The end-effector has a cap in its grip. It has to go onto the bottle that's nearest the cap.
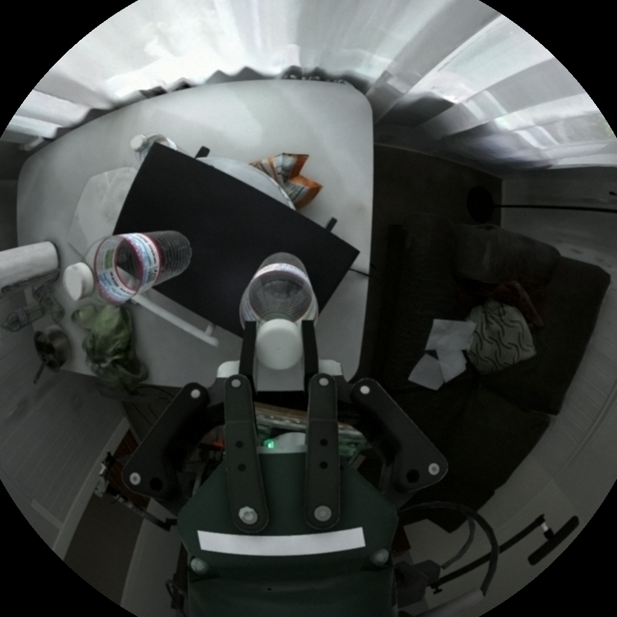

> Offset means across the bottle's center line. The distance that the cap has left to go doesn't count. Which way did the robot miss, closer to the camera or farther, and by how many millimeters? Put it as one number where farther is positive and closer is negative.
-1.7 mm
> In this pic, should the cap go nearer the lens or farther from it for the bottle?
Farther
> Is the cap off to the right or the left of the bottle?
It's off to the right.
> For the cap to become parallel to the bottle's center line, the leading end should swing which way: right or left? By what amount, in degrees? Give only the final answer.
0°
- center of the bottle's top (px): (276, 331)
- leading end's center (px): (279, 341)
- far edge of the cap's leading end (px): (278, 361)
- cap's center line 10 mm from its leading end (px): (279, 348)
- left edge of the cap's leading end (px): (256, 339)
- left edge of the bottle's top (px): (255, 329)
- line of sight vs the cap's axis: 25°
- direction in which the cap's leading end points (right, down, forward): [-0.10, -0.30, 0.95]
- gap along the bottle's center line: 17.4 mm
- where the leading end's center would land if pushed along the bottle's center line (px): (280, 329)
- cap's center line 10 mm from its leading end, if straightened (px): (279, 349)
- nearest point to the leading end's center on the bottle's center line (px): (275, 343)
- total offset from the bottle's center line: 2.7 mm
